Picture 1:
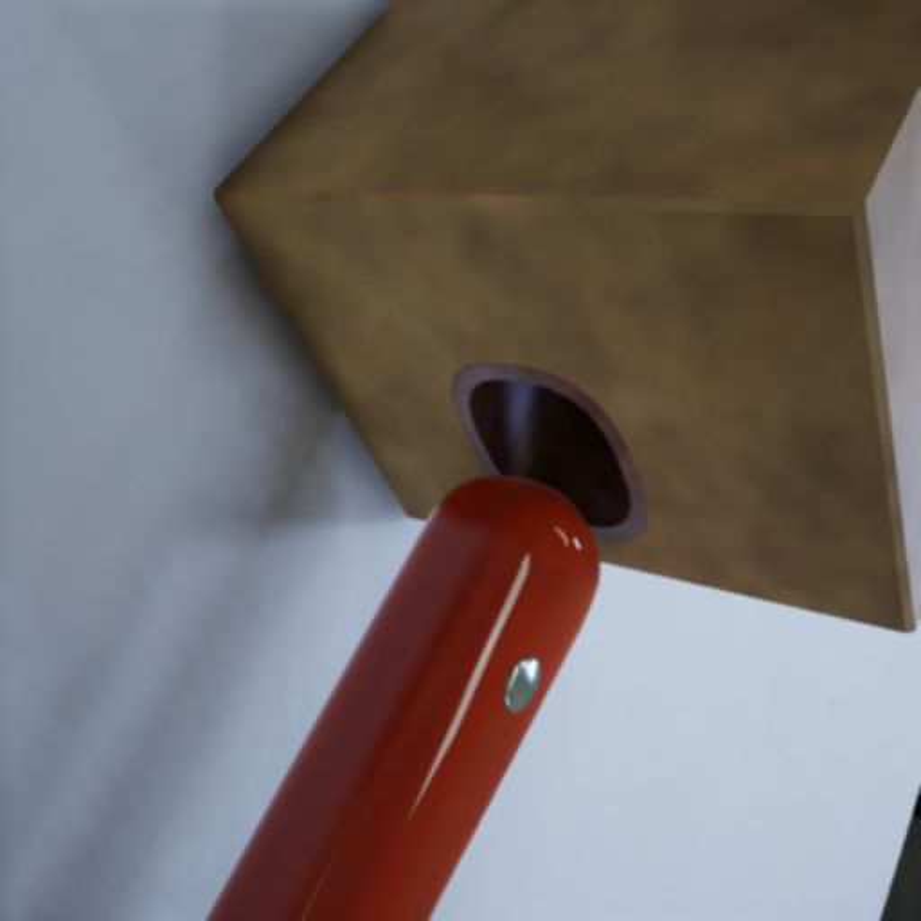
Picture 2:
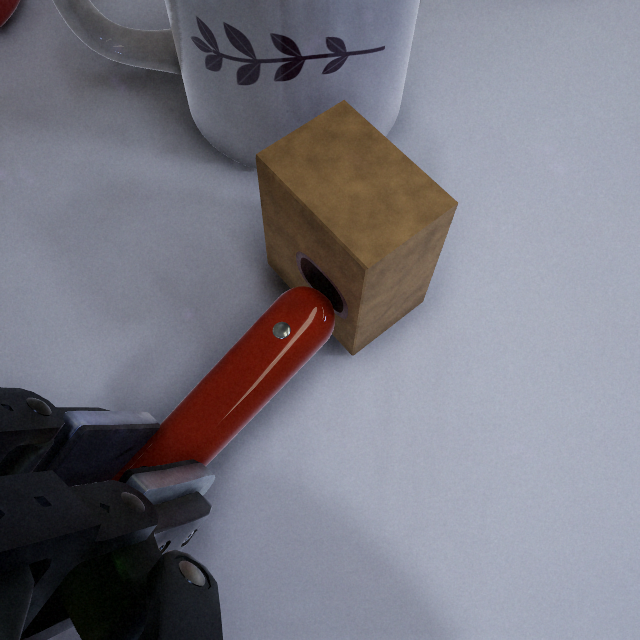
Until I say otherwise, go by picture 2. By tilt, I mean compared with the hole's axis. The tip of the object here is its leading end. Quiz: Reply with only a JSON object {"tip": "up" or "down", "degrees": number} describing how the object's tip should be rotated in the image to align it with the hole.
{"tip": "down", "degrees": 10}

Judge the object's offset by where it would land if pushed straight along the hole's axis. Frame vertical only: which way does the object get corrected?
Toward the top

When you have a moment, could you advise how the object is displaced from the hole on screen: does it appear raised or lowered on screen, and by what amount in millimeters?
Lowered, 3.1 mm

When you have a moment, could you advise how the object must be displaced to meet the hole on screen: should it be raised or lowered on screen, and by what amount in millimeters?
Raised, 3.1 mm

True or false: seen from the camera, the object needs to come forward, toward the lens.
False
